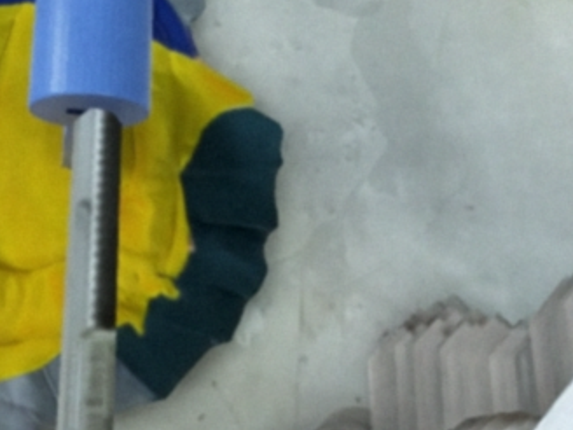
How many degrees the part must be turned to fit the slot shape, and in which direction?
15° counterclockwise
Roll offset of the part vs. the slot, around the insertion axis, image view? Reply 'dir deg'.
cw 15
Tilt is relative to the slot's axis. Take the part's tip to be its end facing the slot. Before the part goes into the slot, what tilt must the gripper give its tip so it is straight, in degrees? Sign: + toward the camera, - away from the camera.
+5°
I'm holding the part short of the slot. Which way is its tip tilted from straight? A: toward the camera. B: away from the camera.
B
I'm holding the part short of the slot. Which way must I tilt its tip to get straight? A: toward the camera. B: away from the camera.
A
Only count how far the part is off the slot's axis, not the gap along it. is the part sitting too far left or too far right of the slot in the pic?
too far right
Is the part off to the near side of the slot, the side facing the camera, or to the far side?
near
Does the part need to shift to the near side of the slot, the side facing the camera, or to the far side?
far
